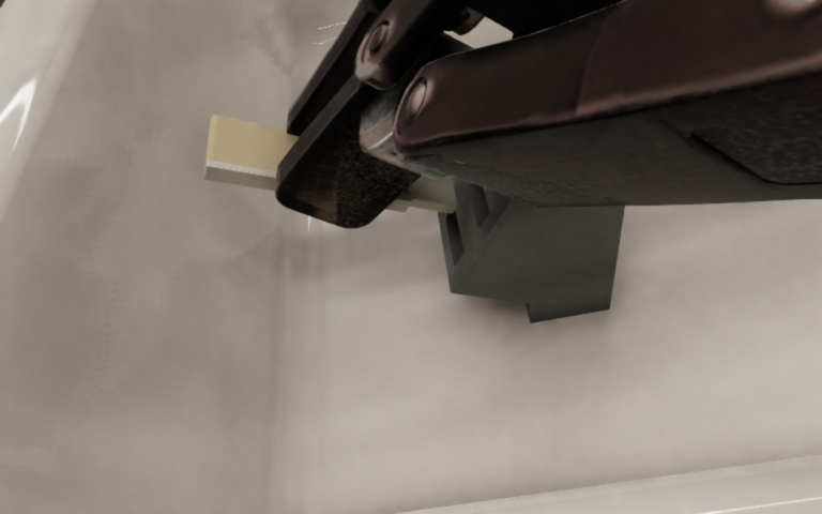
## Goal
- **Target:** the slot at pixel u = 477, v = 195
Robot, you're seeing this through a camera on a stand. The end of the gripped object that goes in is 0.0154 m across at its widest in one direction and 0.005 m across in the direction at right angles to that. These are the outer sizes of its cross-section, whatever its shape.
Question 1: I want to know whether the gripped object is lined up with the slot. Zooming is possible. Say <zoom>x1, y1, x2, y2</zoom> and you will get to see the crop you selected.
<zoom>230, 20, 560, 350</zoom>
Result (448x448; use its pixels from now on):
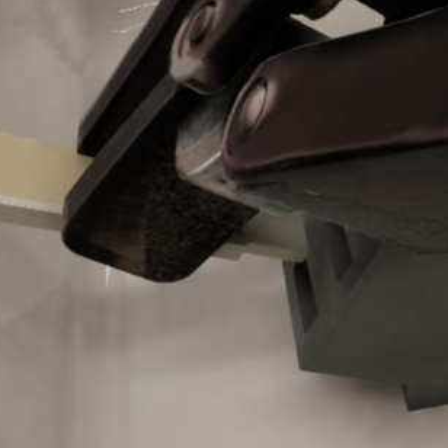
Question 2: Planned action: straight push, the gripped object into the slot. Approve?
No. Swing the gripped object's tail end 2.2° away from the viewer, pivoting on its leading end. Turn it 4.3° anticlockwise, as seen from its tail end. Move the gripped object 5 mm toward the viewer. Then push it straight in.
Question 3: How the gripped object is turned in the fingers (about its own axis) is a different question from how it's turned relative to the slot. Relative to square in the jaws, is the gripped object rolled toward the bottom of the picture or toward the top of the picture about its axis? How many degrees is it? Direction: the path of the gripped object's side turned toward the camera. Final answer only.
Down, 0.5°
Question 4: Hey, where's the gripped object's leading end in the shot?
(301, 231)
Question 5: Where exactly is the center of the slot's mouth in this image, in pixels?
(336, 237)
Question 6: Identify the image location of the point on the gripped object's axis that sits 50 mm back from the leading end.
(7, 177)
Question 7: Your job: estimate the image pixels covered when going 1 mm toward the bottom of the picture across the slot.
5.9
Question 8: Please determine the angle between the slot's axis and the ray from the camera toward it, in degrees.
66.4°
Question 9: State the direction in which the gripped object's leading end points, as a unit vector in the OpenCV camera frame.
[0.93, 0.13, 0.35]
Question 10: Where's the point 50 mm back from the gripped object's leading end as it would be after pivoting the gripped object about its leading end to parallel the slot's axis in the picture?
(7, 174)
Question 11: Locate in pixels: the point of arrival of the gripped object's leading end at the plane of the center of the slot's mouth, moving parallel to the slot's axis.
(325, 235)
